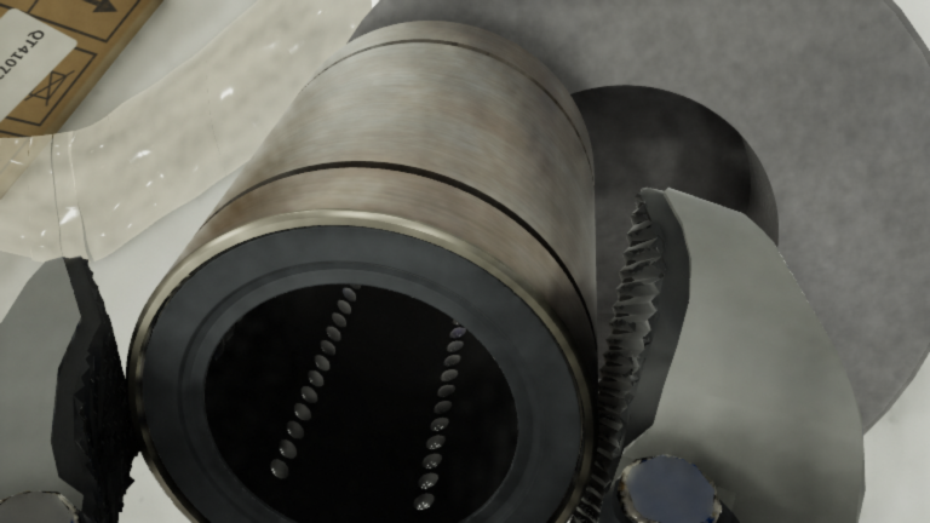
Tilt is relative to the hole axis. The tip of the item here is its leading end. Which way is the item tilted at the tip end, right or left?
Left
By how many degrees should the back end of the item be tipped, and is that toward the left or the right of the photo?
2°, toward the left.
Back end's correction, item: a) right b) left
b
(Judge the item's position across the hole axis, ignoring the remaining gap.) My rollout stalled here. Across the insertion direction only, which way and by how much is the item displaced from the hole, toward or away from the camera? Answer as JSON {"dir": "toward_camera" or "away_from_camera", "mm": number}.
{"dir": "toward_camera", "mm": 7}
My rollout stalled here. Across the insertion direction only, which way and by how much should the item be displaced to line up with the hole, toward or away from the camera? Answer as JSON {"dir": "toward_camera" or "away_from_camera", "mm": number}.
{"dir": "away_from_camera", "mm": 7}
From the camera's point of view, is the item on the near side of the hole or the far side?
The near side.
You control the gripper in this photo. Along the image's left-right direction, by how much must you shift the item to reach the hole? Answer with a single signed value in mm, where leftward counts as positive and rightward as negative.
-32 mm
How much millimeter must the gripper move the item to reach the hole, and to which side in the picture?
32 mm to the right
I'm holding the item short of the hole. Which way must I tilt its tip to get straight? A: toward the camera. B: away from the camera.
B
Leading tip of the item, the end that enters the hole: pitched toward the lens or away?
Toward the lens
